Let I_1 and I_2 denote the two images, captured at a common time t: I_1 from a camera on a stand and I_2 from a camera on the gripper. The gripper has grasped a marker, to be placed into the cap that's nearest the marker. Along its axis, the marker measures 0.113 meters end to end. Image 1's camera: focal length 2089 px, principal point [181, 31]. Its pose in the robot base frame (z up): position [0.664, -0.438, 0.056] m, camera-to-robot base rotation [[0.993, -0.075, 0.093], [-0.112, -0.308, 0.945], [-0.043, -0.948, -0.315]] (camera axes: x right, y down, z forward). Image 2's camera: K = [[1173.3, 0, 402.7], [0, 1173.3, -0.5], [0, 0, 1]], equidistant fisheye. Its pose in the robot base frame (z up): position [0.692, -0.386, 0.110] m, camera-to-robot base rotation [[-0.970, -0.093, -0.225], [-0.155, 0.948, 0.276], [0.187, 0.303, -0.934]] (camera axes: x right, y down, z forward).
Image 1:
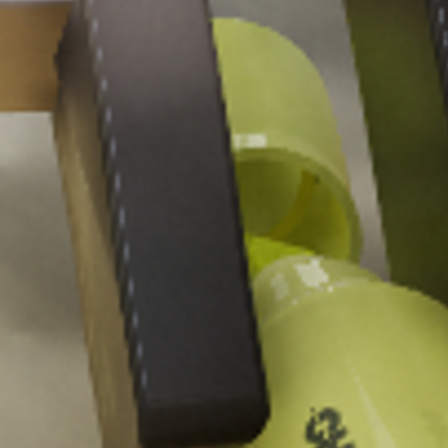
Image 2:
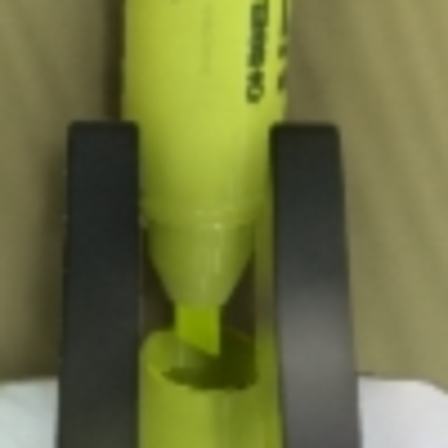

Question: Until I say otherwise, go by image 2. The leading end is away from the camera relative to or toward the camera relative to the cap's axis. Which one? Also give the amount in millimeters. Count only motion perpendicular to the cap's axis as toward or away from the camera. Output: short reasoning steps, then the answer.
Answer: Image 2: leading end at [205, 350], cap at [204, 356]
Image 1: leading end at [257, 252], cap at [256, 247]
Let g be the gap along the axis, d the offset away from image 2's camera, and s the offset to the right in image 2
s ≈ 0.1 mm
In image 2 it looks 0.8 mm out along the axis: 0.83 g + 0.56 d = 0.8
In image 1 it looks 0.3 mm out along the axis: 0.43 g + 0.84 d - 0.33 s = 0.3
Solving: g = 1.1 mm, d = -0.1 mm
Answer: toward, 0.1 mm
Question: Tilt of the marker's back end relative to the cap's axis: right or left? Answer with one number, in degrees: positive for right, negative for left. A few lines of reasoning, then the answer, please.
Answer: Leading end at [205, 350]
30 mm back along its center line: [212, 110]
If it were straight, that would be at [230, 112]
The difference has a component of 17.8 px left
At about 9.53 px/mm, that's 17.8 / 9.53 = 1.9 mm
Its back end leans asin(1.9 / 30) = 4° that way, so its leading end points right
Answer: -4
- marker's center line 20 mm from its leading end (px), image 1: [327, 395]
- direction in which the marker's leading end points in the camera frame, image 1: [-0.17, -0.32, 0.93]
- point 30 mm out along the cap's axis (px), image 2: [228, 121]
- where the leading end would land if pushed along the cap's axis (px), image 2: [204, 357]
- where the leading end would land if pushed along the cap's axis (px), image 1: [255, 247]
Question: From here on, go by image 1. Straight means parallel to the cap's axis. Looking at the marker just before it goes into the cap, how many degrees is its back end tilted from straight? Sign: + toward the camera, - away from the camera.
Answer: -2°
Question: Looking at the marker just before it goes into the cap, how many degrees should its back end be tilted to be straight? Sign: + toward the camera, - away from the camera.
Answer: +2°
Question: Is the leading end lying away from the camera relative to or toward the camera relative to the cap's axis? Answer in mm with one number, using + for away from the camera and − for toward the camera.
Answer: -0.1
